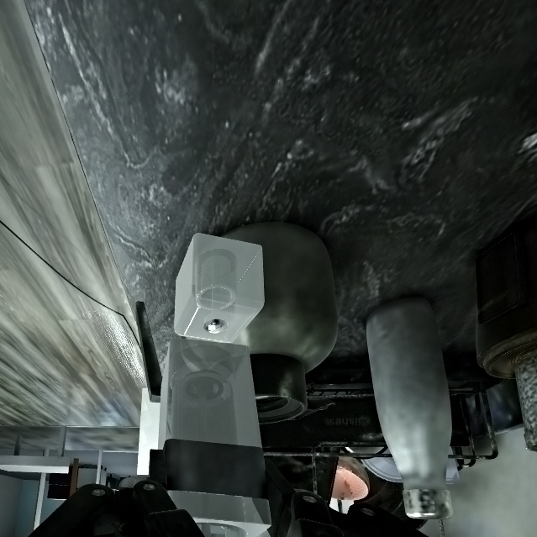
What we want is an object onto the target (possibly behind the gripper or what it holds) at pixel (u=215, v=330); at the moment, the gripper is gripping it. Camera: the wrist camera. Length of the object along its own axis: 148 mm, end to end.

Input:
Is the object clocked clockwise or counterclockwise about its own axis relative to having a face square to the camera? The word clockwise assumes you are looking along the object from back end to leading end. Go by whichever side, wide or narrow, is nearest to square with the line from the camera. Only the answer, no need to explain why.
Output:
Clockwise
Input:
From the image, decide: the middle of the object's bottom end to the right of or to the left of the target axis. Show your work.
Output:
Leading end at (201,367), target at (215,330)
Gap along the axis ≈ 28.2 mm
Pushed straight on, it lands at (201,329)
Its miss has a component of 13.9 px left
Scale that way ≈ 1.54 px/mm
Offset = 13.9 / 1.54 = 9.0 mm
=> Left
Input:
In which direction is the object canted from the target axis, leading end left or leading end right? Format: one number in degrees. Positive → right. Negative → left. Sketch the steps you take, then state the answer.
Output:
Leading end at (201,367)
50 mm back along its center line: (203,435)
If it were straight, that would be at (200,443)
The difference has a component of 3.4 px right
At about 1.74 px/mm, that's 3.4 / 1.74 = 2.0 mm
Its back end leans asin(2.0 / 50) = 2° that way, so its leading end points left
=> -2
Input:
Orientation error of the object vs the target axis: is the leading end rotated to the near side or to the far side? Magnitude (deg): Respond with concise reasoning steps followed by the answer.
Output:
If it were straight, the object would be seen about 64° from end-on
It's seen about 48° from end-on
Its back end leans 64 - 48 = 16° to the near side, so its leading end points to the far side
=> 16 degrees to the far side
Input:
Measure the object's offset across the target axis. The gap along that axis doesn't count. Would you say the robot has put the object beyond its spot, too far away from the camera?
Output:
No
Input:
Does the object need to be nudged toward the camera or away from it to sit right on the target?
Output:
Away from it
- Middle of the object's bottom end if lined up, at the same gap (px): (215,369)
